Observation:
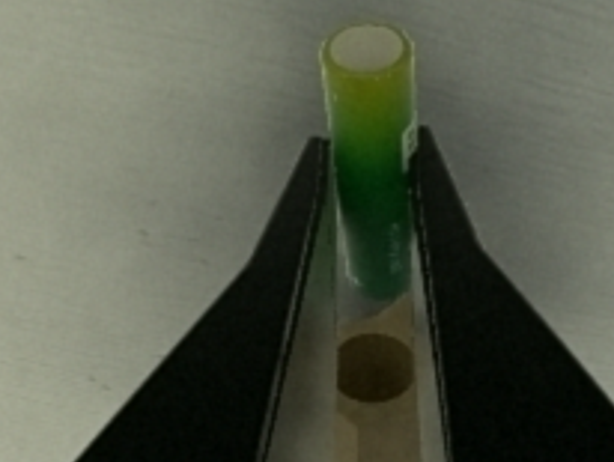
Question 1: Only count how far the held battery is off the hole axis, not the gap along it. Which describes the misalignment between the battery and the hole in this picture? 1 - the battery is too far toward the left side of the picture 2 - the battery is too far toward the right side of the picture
2
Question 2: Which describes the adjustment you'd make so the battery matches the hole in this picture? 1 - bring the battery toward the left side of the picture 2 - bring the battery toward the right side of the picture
1
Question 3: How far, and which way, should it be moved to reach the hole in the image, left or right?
1 mm left
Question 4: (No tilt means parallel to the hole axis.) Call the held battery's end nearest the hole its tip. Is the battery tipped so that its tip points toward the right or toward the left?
Its tip points toward the right.
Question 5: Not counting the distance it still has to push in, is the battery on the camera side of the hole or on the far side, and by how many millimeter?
On the far side, 2 mm.
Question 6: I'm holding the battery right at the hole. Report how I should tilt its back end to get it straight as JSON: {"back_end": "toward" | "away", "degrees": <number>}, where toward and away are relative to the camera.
{"back_end": "away", "degrees": 9}
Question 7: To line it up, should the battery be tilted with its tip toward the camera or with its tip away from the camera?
Tilt it 9° with its tip toward the camera.
